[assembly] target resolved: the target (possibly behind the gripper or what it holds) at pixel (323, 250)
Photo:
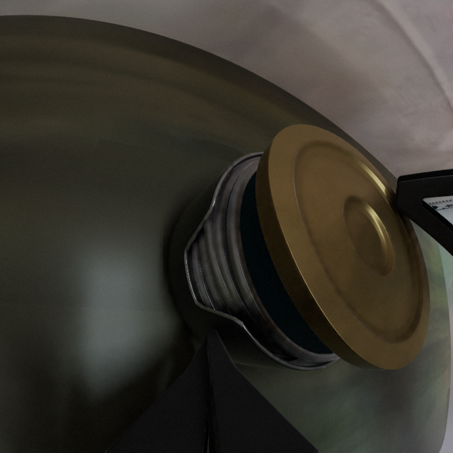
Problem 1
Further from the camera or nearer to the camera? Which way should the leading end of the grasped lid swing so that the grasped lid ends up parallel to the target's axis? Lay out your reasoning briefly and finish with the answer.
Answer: Leading end at (360, 239)
10 mm back along its center line: (378, 229)
If it were straight, that would be at (379, 232)
The difference has a component of 0.4 px nearer to the camera
At about 0.8 px/mm, that's 0.4 / 0.8 = 0.5 mm
Its back end leans asin(0.5 / 10) = 3° that way, so its leading end points further from the camera
Final answer: nearer

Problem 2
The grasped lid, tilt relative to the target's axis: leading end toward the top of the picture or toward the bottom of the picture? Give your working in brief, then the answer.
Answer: Leading end at (360, 239)
10 mm back along its center line: (378, 229)
If it were straight, that would be at (379, 232)
The difference has a component of 3.0 px toward the top of the picture
At about 2.43 px/mm, that's 3.0 / 2.43 = 1.2 mm
Its back end leans asin(1.2 / 10) = 7° that way, so its leading end points toward the bottom of the picture
Final answer: down
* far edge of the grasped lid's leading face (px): (397, 225)
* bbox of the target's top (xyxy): [233, 153, 373, 361]
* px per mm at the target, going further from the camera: 1.1
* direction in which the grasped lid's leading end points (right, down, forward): [-0.41, 0.27, 0.87]
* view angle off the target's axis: 56°
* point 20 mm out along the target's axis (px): (357, 238)
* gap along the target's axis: 21.8 mm
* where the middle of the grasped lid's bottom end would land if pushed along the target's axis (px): (322, 252)
